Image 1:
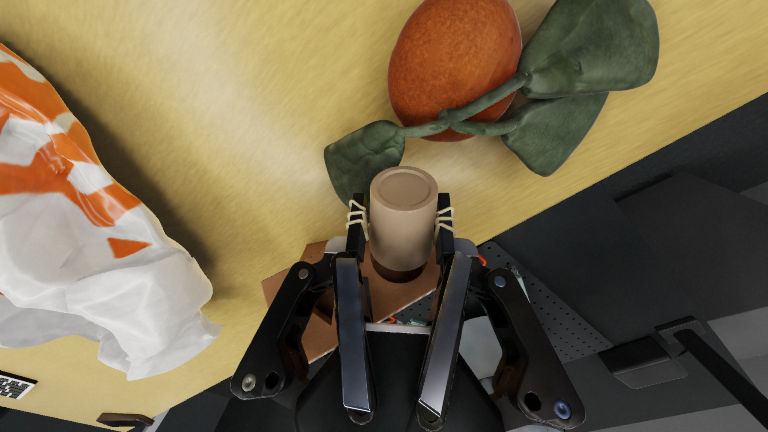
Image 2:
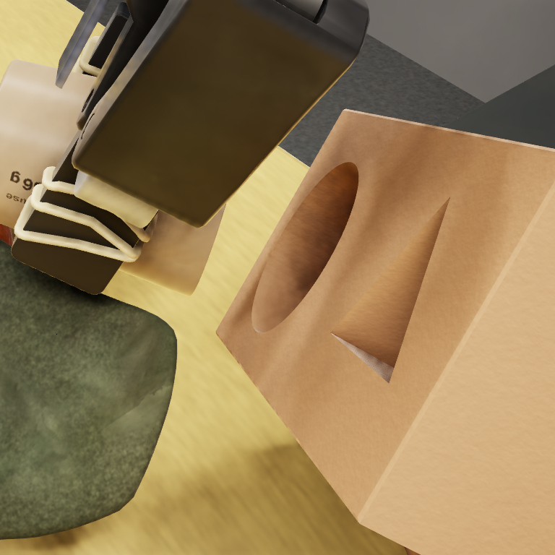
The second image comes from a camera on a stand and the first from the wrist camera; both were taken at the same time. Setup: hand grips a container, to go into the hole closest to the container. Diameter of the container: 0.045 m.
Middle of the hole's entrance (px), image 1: [398, 253]
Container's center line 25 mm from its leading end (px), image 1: [402, 220]
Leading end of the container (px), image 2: [217, 204]
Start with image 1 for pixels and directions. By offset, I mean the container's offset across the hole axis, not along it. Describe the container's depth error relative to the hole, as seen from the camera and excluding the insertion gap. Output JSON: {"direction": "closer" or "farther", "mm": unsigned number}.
{"direction": "farther", "mm": 2}
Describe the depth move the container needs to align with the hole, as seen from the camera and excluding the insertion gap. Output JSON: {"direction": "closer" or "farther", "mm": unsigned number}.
{"direction": "closer", "mm": 2}
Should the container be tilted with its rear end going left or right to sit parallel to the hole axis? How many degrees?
3 degrees right
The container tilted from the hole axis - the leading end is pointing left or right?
Right
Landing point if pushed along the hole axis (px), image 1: [399, 251]
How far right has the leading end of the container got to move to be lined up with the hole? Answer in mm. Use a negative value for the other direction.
0
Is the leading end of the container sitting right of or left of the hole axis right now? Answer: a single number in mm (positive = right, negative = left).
0
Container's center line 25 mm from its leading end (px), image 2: [113, 172]
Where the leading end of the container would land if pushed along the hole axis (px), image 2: [299, 250]
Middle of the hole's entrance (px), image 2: [303, 246]
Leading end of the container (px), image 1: [400, 242]
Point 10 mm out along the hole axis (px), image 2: [267, 226]
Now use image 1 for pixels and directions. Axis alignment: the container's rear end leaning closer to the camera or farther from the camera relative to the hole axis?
Farther
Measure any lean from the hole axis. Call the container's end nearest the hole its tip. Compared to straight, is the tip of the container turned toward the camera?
Yes
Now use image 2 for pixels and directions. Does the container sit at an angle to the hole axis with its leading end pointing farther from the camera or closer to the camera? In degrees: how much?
7 degrees closer
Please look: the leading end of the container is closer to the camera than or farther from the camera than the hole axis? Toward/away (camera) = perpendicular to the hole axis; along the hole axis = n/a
Farther
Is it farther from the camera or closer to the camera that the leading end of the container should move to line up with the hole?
Closer
